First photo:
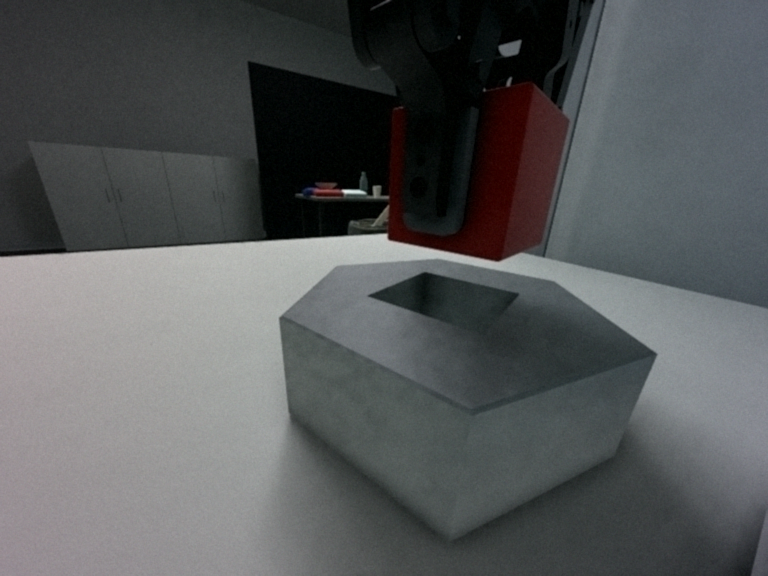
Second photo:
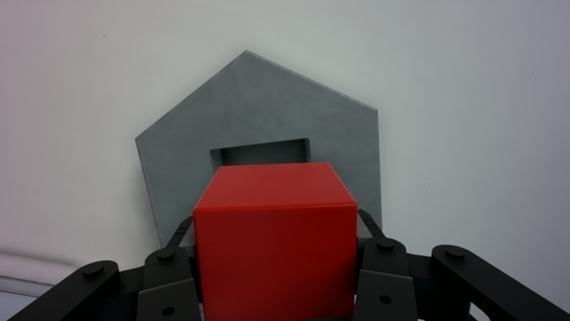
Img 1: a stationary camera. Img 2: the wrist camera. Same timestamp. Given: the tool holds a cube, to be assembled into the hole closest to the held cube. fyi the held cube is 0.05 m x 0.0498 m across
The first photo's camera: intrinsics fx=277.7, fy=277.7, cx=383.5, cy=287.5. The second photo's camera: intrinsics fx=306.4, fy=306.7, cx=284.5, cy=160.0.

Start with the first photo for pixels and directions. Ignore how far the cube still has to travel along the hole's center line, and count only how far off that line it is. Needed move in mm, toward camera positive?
3 mm

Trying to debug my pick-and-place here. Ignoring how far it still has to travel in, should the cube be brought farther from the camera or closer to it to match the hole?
Closer

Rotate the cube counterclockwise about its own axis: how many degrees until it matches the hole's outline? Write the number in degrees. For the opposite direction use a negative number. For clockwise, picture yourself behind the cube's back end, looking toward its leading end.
5
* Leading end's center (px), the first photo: (465, 243)
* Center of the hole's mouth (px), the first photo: (446, 294)
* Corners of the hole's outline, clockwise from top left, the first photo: (366, 296), (424, 271), (520, 293), (483, 334)
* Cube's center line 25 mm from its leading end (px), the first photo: (473, 182)
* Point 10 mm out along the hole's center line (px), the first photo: (448, 274)
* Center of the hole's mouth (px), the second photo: (265, 190)
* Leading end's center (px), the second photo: (276, 214)
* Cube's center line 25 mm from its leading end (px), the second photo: (277, 240)
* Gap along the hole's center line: 24 mm
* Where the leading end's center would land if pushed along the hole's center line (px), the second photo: (275, 195)
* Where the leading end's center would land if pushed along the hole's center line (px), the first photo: (458, 293)

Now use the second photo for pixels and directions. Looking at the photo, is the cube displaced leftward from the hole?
No

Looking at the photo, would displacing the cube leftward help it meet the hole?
Yes
